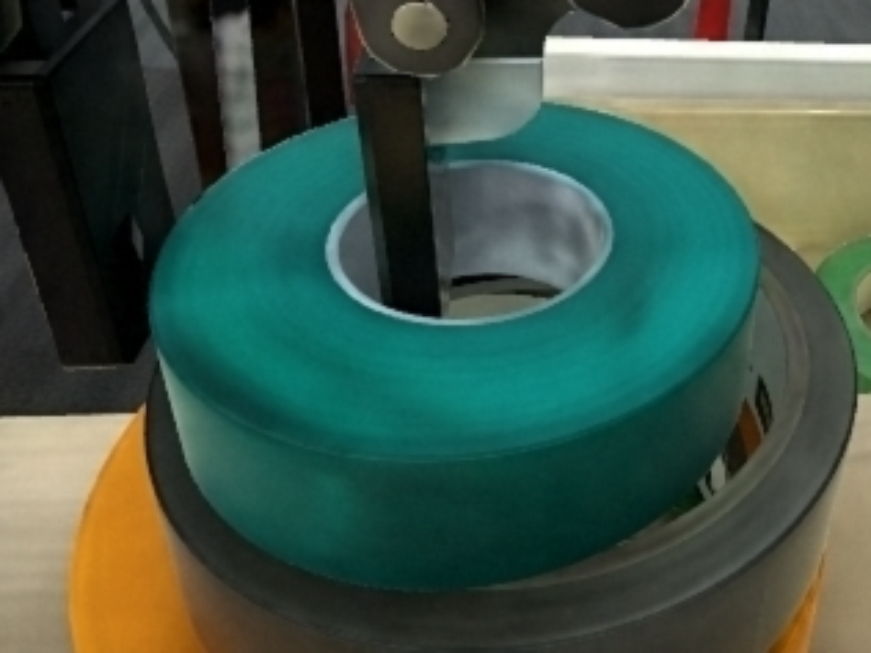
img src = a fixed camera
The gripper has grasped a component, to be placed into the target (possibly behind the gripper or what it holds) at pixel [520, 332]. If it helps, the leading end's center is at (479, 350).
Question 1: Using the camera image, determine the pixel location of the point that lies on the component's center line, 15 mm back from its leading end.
(475, 262)
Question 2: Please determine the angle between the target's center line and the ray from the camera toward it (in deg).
49°
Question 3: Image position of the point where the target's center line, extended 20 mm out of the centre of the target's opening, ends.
(519, 215)
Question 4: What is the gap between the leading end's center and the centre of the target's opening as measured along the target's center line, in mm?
1.2 mm
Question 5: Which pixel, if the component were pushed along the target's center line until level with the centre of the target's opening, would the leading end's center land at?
(480, 356)
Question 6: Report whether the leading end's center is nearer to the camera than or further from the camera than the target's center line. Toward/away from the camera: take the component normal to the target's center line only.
Nearer
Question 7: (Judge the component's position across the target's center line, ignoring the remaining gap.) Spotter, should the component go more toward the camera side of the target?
No
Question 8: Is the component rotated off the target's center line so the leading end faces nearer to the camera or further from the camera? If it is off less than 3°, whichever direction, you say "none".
none
